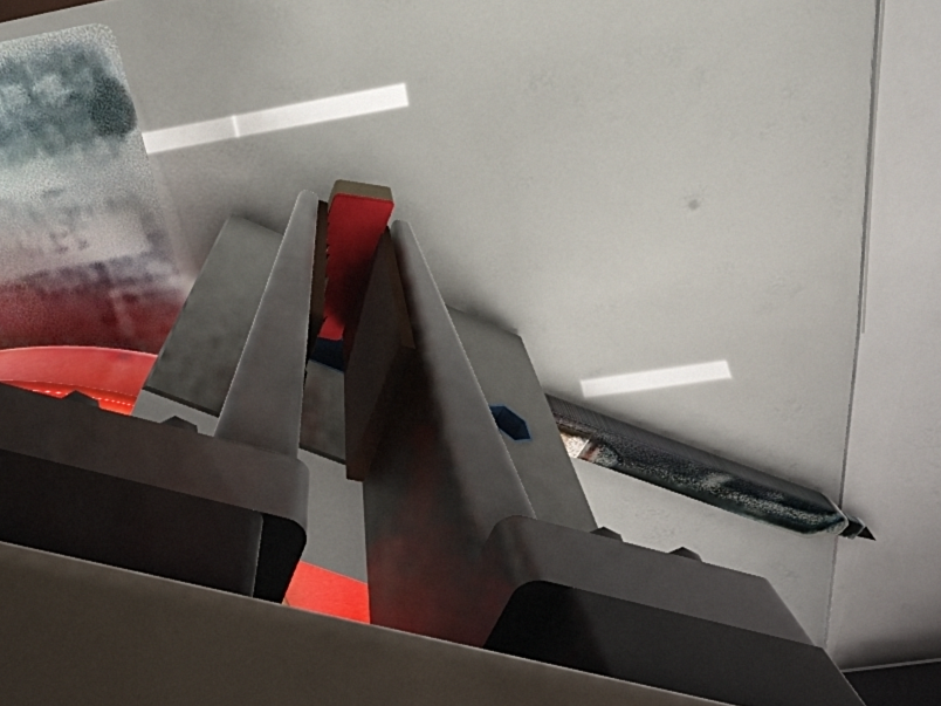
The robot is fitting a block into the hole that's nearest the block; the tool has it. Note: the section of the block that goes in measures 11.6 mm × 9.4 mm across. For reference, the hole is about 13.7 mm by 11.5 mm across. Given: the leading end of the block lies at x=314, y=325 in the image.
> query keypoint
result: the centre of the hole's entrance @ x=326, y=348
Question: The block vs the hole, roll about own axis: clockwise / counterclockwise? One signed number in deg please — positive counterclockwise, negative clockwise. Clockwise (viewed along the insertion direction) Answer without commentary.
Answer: 1

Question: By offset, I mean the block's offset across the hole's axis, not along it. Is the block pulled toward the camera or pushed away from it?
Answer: pulled

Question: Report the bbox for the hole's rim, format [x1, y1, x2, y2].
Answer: [296, 323, 354, 376]

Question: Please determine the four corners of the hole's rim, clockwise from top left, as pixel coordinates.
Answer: x=300, y=323, x=354, y=344, x=353, y=376, x=296, y=353

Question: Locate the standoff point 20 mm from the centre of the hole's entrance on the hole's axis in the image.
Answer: x=364, y=278

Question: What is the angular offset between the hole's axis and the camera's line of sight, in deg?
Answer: 57°

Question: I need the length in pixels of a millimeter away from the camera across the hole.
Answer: 2.5

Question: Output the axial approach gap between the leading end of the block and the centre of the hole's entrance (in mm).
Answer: 5.4 mm

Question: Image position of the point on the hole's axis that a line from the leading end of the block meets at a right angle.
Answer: x=336, y=330

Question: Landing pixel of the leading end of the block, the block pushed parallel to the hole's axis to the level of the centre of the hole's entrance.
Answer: x=304, y=344
